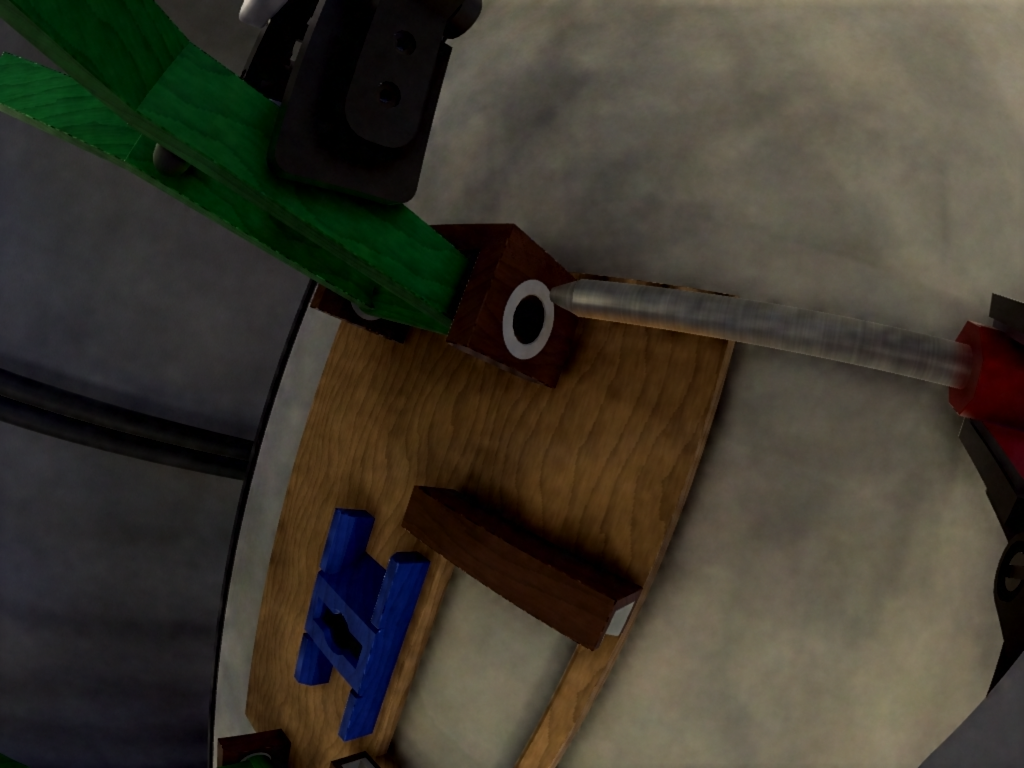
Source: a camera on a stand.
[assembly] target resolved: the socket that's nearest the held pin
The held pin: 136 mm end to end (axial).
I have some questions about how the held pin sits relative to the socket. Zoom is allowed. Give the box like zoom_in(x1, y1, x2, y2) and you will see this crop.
zoom_in(480, 150, 700, 370)
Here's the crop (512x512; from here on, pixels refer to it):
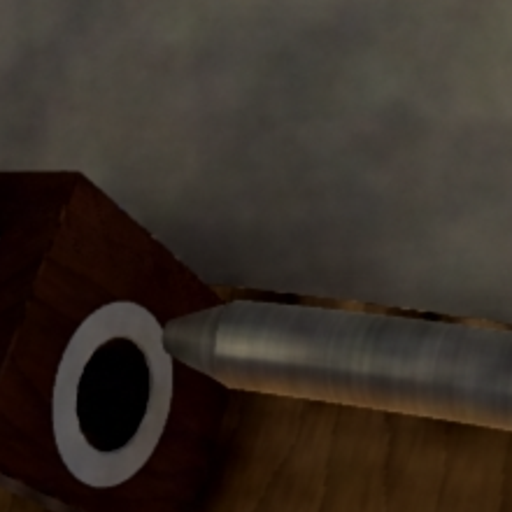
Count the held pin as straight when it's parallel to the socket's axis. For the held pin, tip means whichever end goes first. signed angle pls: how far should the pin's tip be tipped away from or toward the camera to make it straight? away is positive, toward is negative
+6°
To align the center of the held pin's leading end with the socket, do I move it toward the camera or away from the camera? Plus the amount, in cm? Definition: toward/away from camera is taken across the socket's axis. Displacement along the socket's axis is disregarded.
Away, 0.25 cm
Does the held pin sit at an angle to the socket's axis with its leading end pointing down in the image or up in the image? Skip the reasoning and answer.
Down
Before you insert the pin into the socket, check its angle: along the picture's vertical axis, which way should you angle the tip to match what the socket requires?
Up
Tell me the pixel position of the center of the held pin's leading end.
[168, 336]
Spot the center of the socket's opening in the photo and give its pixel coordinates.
[114, 395]
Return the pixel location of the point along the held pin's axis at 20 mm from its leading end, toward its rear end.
[348, 357]
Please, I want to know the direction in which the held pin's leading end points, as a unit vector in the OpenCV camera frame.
[-0.83, -0.19, 0.53]
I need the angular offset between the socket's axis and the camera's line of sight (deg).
52 deg
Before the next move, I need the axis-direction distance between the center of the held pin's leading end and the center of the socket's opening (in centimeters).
0.78 cm
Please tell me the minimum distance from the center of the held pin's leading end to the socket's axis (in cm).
0.76 cm
